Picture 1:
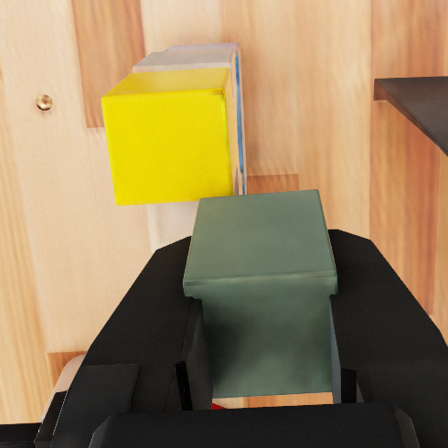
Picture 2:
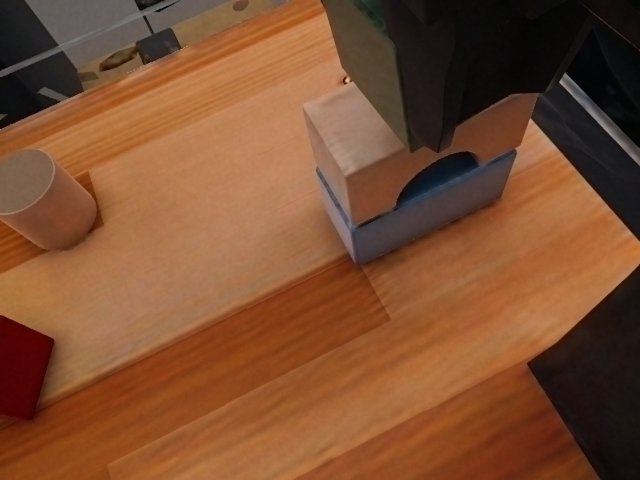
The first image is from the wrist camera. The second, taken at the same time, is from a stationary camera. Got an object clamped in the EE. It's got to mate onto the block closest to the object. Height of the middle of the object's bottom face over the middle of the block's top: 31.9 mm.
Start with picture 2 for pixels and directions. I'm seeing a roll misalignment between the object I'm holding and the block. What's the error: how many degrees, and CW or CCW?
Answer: 2° CCW
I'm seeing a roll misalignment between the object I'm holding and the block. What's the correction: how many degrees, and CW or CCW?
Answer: 2° CW
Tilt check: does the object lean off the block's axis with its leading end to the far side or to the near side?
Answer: Far side
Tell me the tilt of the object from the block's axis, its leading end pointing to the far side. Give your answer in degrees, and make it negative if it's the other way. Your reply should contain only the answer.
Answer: 2
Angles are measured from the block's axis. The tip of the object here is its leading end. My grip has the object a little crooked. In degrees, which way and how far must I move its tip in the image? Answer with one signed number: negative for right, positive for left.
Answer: 6°
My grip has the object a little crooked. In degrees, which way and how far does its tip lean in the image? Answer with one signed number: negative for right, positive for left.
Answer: -6°
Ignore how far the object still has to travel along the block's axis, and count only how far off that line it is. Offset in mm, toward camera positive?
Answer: 16.4 mm
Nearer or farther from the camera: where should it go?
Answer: farther
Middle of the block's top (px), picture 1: (192, 207)
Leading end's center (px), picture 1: (263, 245)
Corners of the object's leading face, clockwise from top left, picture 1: (198, 196), (318, 187), (324, 290), (213, 297)
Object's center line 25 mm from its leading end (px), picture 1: (265, 325)
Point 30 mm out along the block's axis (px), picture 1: (178, 263)
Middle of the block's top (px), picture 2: (372, 114)
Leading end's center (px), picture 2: (436, 71)
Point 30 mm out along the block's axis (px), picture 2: (365, 27)
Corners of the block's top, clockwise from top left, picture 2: (299, 103), (396, 58), (450, 127), (344, 177)
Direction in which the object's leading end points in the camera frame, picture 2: [0.25, 0.41, 0.88]
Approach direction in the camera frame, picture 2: [0.14, 0.45, 0.88]
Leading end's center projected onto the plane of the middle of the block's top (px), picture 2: (428, 161)
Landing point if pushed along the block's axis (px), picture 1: (261, 189)
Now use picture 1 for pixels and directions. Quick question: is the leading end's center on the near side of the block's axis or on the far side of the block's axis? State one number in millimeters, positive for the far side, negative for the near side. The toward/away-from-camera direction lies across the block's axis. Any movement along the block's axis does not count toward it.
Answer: -8.5
